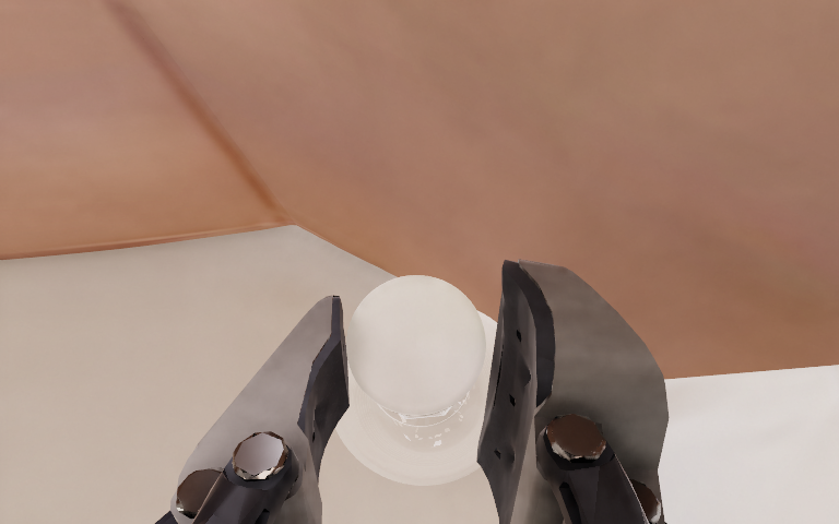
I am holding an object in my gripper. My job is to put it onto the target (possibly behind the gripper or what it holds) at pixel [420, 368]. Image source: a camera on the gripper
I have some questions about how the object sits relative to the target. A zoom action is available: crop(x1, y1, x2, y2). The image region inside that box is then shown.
crop(280, 200, 510, 430)
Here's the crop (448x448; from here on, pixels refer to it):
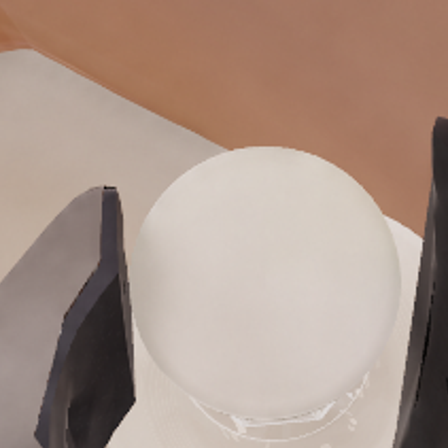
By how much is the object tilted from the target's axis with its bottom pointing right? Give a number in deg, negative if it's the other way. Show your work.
Bottom at (266, 291)
20 mm back along its center line: (263, 275)
If it were straight, that would be at (264, 272)
The difference has a component of 0.8 px left
At about 8.95 px/mm, that's 0.8 / 8.95 = 0.1 mm
Its top leans asin(0.1 / 20) = 0° that way
So: 0
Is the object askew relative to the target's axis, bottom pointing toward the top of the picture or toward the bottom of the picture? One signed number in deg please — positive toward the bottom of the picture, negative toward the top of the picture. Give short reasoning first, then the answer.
Bottom at (266, 291)
20 mm back along its center line: (263, 275)
If it were straight, that would be at (264, 272)
The difference has a component of 3.2 px toward the bottom of the picture
At about 8.97 px/mm, that's 3.2 / 8.97 = 0.4 mm
Its top leans asin(0.4 / 20) = 1° that way, so its bottom points toward the top of the picture
So: -1
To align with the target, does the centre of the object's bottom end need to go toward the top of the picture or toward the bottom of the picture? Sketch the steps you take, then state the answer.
Bottom at (266, 291), target at (272, 327)
Gap along the axis ≈ 1.6 mm
Pushed straight on, it lands at (266, 293)
Its miss has a component of 34.4 px toward the top of the picture
Scale that way ≈ 7.76 px/mm
Offset = 34.4 / 7.76 = 4.4 mm
So: down
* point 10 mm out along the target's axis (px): (272, 321)
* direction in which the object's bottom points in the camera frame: [0.01, 0.24, 0.97]
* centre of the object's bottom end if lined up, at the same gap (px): (272, 326)
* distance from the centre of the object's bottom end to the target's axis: 4.5 mm
